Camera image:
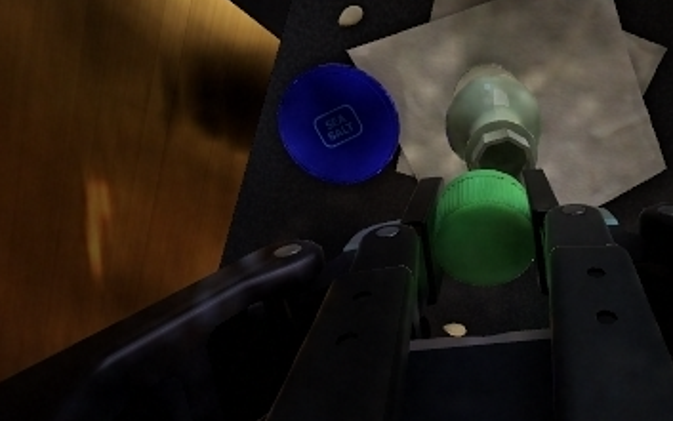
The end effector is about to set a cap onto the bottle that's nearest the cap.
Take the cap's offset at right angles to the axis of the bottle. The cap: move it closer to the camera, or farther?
Closer

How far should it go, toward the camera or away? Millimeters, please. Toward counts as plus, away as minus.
+4.3 mm

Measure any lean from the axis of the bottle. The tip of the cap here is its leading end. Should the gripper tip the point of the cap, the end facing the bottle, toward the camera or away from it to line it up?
Away from it

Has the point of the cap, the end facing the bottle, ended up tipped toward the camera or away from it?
Toward the camera
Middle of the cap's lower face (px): [483, 211]
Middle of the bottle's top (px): [504, 167]
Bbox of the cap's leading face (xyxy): [436, 169, 531, 249]
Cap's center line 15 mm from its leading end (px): [485, 245]
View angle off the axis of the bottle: 18.3°
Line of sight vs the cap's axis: 32.8°
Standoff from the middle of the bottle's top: 23.5 mm
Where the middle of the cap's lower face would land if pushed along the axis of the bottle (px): [483, 182]
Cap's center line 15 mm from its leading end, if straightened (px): [484, 236]
